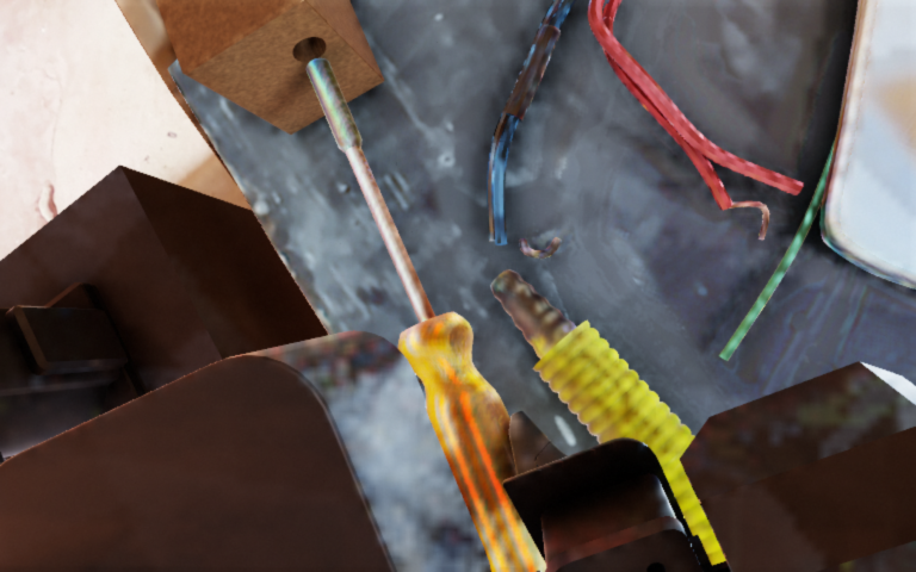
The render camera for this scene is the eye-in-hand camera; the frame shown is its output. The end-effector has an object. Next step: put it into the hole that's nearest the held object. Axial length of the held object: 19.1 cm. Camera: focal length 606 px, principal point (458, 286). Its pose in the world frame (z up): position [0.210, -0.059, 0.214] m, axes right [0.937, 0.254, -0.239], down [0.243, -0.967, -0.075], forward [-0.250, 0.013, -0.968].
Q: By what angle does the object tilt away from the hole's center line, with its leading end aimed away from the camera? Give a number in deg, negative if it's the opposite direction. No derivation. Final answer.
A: -0.7
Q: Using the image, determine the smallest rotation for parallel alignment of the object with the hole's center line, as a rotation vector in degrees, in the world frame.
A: [-1, 0, 0]
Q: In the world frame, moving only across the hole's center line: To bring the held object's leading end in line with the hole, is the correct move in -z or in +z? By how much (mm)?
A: +z, 6.7 mm
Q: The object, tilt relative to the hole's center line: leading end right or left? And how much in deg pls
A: left, 0.1°
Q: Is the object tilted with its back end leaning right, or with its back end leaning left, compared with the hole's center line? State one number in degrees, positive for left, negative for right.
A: -0.1
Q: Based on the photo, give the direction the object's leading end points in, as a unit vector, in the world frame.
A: [-0.63, 0.78, 0.01]
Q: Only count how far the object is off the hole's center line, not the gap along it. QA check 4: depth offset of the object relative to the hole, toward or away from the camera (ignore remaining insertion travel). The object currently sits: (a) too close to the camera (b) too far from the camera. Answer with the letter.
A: b
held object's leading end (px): (317, 65)
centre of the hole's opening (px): (309, 49)
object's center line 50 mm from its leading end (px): (370, 191)
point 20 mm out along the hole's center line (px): (330, 100)
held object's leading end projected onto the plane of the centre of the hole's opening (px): (315, 60)
